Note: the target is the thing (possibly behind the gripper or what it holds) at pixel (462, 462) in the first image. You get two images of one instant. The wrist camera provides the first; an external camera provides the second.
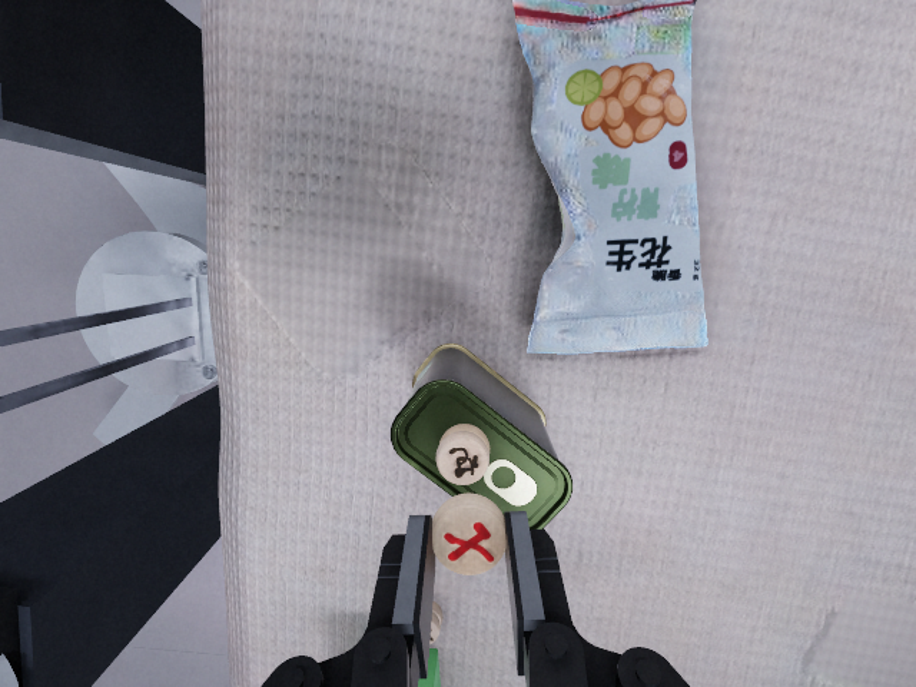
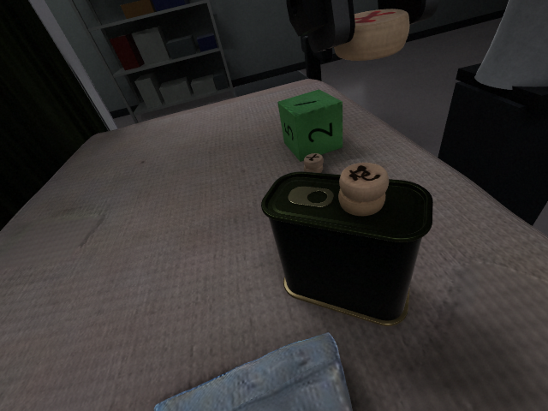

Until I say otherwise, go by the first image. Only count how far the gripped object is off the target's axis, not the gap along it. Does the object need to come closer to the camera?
No.

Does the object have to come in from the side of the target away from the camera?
No

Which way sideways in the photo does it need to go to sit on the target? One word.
left

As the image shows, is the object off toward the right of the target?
Yes

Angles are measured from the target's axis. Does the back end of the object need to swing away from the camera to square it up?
Yes
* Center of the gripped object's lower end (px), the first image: (469, 525)
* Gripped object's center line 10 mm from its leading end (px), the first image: (468, 541)
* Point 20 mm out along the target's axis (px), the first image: (461, 484)
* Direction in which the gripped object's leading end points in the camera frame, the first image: [0.03, -0.13, 0.99]
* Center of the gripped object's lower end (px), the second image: (368, 50)
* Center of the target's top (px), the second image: (363, 173)
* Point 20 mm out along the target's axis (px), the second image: (365, 138)
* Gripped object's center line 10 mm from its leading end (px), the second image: (370, 17)
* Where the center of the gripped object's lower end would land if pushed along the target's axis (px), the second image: (363, 181)
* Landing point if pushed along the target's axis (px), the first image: (469, 450)
